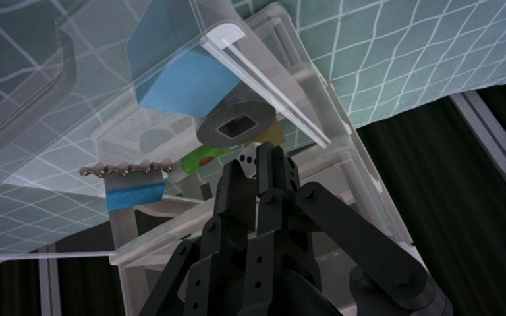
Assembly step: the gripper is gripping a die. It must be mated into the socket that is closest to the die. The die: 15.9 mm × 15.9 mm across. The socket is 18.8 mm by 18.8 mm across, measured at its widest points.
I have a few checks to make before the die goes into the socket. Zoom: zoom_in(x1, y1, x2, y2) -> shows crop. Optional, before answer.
zoom_in(190, 90, 290, 190)
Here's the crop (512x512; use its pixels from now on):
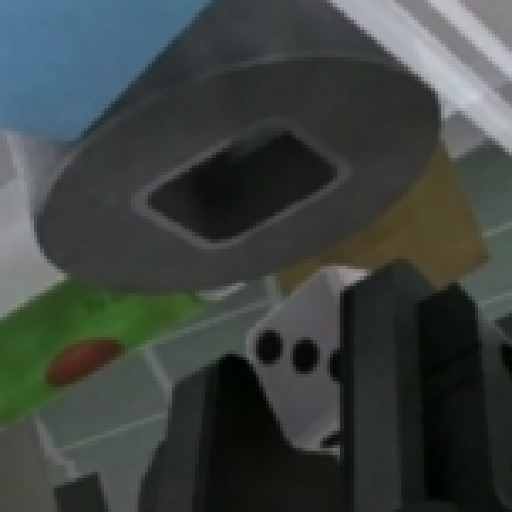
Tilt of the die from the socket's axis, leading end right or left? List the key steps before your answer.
Leading end at (322, 304)
10 mm back along its center line: (358, 377)
If it were straight, that would be at (350, 381)
The difference has a component of 9.1 px right
At about 9.06 px/mm, that's 9.1 / 9.06 = 1.0 mm
Its back end leans asin(1.0 / 10) = 6° that way, so its leading end points left
Final answer: Left
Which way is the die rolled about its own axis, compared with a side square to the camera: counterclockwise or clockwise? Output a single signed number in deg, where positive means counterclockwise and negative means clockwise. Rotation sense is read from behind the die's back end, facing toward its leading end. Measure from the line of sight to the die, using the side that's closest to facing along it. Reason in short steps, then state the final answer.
Across its leading end, its midline runs from (277, 343) to (368, 263)
Square to the camera, that would run from (260, 334) to (383, 274)
So it's rolled about 31° counterclockwise
Final answer: +31
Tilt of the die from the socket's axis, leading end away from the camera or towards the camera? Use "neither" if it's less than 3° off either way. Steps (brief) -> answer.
If it were straight, the die would be seen about 65° from end-on
It's seen about 64° from end-on
Its back end leans 65 - 64 = 1° towards the camera, so its leading end points away from the camera
Final answer: neither
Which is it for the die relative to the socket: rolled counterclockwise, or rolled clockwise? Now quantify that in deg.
Counterclockwise, 15°
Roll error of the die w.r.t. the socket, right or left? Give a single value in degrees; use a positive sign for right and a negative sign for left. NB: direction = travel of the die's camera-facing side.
-15
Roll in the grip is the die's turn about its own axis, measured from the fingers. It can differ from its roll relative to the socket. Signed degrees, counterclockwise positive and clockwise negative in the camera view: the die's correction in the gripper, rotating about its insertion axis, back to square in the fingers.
-8°
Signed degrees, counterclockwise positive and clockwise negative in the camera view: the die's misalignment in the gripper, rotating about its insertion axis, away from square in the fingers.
8°
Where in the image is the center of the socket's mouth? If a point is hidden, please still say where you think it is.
(244, 187)
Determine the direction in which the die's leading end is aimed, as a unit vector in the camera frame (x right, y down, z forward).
[-0.40, -0.82, 0.42]
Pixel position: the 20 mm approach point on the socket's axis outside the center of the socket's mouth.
(295, 334)
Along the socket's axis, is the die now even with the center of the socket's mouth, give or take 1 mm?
No
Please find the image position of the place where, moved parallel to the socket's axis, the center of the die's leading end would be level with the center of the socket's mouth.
(275, 174)
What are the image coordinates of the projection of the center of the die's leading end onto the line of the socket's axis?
(289, 317)
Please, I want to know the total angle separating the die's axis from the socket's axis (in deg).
6°
